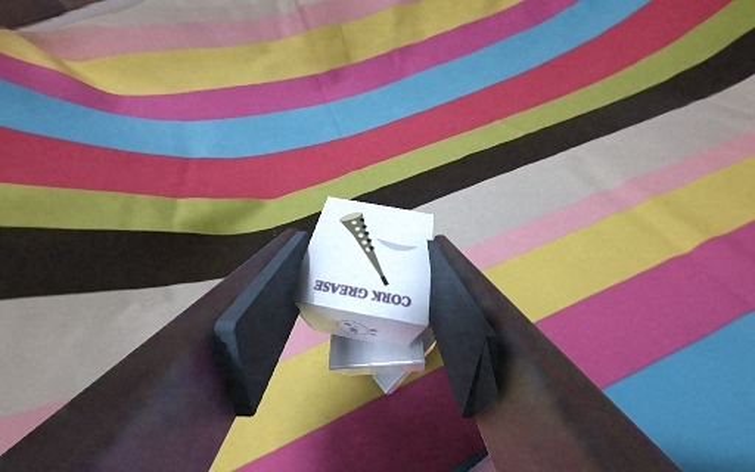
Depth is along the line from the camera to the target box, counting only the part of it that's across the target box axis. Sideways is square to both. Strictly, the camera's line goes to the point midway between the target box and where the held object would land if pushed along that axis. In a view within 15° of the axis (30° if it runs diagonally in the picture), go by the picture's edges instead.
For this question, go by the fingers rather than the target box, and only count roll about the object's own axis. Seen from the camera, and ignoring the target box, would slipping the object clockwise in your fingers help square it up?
No
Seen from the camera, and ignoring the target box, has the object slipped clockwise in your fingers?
Yes
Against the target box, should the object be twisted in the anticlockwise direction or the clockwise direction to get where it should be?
anticlockwise
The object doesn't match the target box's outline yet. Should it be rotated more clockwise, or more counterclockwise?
It should be rotated more counterclockwise.
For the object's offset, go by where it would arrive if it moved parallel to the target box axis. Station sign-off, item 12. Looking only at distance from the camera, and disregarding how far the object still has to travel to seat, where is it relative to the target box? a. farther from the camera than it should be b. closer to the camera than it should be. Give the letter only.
a
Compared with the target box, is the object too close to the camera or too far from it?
Too far
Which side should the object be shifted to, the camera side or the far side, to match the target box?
The camera side, 7 mm.
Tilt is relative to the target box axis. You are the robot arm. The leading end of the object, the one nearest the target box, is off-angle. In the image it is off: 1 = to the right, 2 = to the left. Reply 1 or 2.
2
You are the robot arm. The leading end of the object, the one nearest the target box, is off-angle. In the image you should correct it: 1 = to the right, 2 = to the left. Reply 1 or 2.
1
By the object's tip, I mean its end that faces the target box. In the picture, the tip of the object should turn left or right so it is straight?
right
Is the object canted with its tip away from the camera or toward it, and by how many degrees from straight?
Tip away from the camera, 5°
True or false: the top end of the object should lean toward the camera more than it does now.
False
